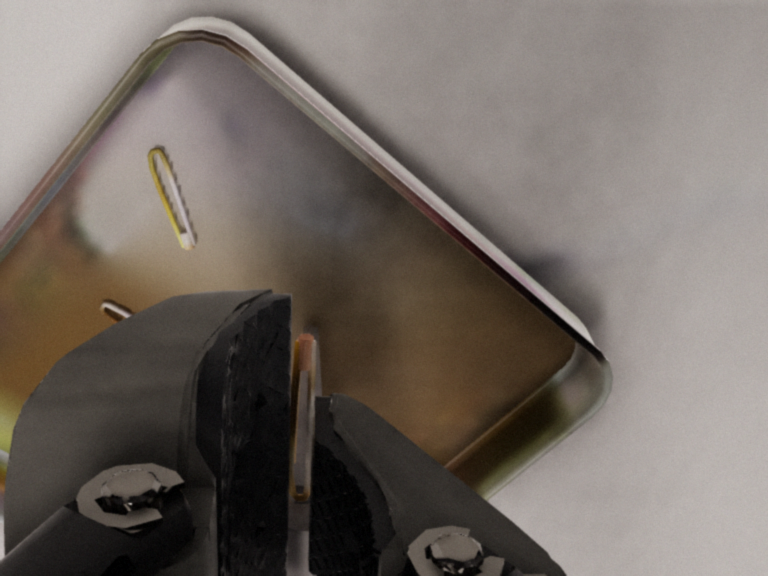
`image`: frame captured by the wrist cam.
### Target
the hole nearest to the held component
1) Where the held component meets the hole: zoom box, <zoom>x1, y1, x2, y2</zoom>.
<zoom>150, 340, 370, 560</zoom>
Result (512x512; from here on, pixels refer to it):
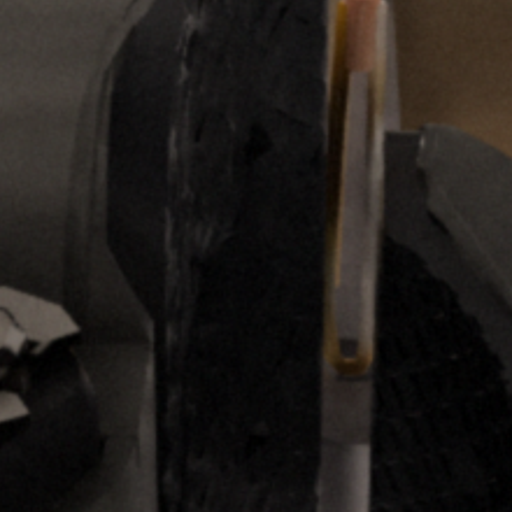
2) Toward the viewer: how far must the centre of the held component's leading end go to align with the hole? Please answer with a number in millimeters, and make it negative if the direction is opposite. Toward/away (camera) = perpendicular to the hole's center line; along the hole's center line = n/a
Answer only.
-1.8
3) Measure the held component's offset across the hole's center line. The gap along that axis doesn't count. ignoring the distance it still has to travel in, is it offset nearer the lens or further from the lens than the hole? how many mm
nearer the lens, 1.8 mm
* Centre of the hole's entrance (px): (374, 359)
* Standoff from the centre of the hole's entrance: 0.2 mm
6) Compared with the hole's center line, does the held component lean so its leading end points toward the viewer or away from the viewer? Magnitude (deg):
Toward, 7.8°
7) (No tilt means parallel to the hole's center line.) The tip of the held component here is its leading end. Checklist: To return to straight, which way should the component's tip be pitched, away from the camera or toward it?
The tip should be pitched 7.8° away from the camera.
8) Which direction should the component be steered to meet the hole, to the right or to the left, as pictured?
It should be steered to the right.
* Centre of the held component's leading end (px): (347, 375)
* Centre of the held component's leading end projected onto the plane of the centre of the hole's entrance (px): (347, 377)
